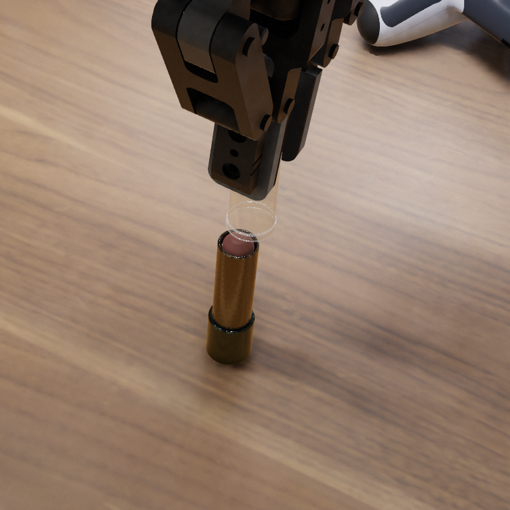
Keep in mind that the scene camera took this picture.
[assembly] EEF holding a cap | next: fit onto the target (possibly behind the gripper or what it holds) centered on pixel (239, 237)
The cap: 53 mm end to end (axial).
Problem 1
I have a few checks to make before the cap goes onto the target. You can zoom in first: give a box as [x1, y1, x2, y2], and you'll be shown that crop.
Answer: [190, 180, 290, 280]
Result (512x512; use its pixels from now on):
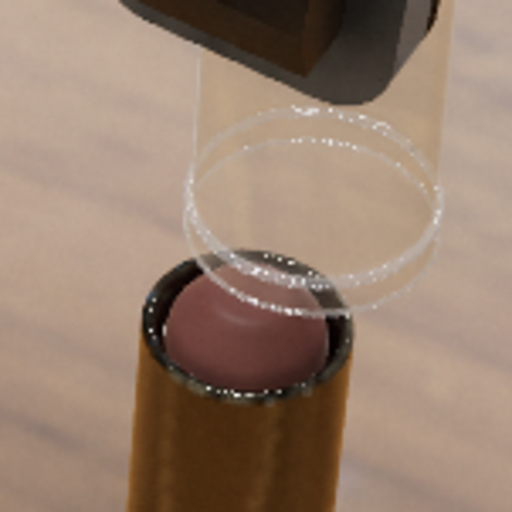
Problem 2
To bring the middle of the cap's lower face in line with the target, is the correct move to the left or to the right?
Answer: Left
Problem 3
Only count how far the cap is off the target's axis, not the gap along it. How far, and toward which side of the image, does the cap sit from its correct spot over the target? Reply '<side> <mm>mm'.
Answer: right 3.7mm
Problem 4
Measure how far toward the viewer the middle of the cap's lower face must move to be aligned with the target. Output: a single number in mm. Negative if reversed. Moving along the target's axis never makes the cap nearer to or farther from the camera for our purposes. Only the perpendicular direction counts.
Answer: 5.1
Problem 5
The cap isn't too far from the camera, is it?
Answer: Yes, it is.
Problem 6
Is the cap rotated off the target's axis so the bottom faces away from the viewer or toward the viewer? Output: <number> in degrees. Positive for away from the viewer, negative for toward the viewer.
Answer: -1
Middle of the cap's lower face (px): [312, 227]
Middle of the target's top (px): [251, 291]
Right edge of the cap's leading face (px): [440, 238]
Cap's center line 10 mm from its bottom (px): [320, 122]
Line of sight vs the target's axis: 45 degrees
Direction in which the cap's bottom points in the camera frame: [-0.06, 0.71, 0.71]
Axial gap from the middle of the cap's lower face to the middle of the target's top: 1.8 mm
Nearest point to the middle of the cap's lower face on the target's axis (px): [253, 273]
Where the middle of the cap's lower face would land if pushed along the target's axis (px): [310, 245]
